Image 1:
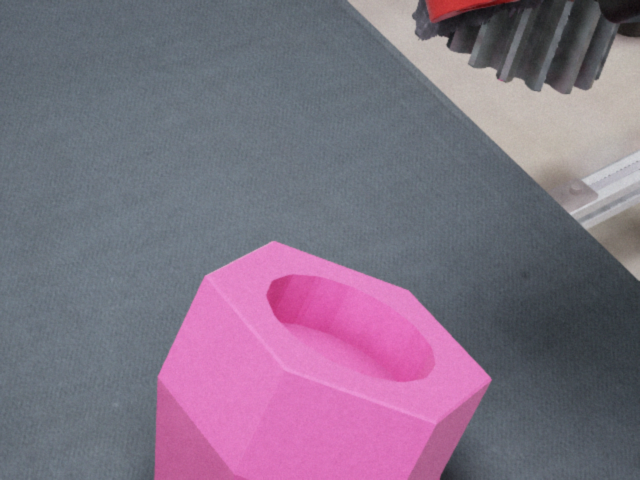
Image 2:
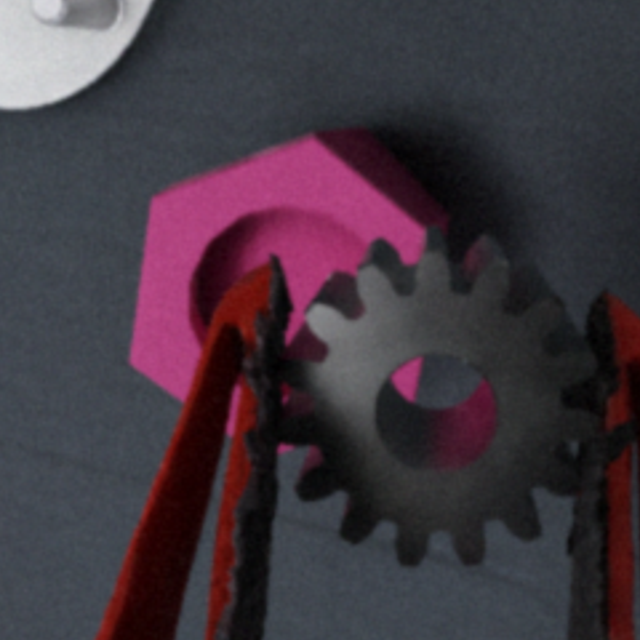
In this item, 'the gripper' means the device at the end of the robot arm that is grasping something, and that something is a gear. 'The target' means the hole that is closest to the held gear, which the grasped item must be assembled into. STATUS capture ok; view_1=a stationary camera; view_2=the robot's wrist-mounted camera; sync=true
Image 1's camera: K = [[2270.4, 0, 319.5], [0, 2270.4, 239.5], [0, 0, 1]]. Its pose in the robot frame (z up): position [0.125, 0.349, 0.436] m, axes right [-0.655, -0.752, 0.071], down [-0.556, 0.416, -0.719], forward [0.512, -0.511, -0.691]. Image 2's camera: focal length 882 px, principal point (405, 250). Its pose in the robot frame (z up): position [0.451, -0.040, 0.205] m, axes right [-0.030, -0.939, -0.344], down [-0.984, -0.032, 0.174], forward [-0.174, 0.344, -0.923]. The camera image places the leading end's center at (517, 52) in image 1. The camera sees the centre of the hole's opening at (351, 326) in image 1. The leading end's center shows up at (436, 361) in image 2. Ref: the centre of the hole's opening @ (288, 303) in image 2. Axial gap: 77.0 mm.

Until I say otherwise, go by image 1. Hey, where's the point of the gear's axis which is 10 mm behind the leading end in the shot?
(530, 17)
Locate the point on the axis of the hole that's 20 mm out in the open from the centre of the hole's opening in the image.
(384, 261)
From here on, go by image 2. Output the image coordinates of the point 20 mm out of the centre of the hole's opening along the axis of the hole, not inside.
(287, 324)
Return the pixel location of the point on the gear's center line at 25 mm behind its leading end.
(436, 413)
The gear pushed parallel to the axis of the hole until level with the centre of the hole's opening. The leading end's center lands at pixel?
(387, 267)
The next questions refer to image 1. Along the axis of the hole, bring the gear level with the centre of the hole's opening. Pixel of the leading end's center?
(389, 303)
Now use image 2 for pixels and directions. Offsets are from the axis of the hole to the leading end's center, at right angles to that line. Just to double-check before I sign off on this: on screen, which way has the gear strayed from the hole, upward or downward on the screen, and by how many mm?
Upward, 8 mm
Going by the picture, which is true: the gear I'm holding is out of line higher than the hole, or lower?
higher
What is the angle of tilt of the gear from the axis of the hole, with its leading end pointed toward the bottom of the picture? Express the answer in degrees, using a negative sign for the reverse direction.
2
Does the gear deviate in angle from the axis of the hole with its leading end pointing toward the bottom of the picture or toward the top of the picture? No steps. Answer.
down
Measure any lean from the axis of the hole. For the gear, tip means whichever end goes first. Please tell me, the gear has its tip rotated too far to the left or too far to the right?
Too far to the right.
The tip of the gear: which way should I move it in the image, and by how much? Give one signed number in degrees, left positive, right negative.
9°
